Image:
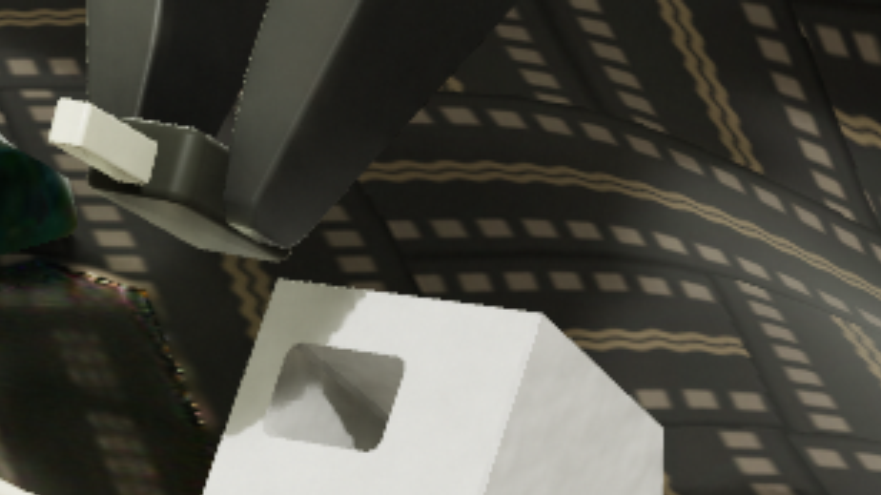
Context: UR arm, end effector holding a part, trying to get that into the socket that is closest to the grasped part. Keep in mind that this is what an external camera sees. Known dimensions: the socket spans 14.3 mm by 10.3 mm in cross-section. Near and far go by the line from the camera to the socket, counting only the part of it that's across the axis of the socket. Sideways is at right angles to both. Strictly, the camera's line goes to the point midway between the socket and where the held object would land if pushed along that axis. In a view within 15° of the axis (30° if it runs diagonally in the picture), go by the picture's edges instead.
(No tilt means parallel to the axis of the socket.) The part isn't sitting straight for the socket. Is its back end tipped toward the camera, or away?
Toward
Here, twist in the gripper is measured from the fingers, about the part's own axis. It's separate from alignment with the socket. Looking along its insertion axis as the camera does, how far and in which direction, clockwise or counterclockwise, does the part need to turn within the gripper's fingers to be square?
It needs to turn 4° clockwise in the fingers.
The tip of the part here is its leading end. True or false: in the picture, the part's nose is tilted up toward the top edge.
True
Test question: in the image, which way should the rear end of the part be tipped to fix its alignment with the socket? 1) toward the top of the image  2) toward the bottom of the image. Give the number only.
1
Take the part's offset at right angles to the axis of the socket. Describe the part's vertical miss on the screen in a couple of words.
Too far up
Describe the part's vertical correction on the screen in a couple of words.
Move it down
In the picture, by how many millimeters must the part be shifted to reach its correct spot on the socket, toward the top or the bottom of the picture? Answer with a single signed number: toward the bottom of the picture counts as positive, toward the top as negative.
+7.9 mm
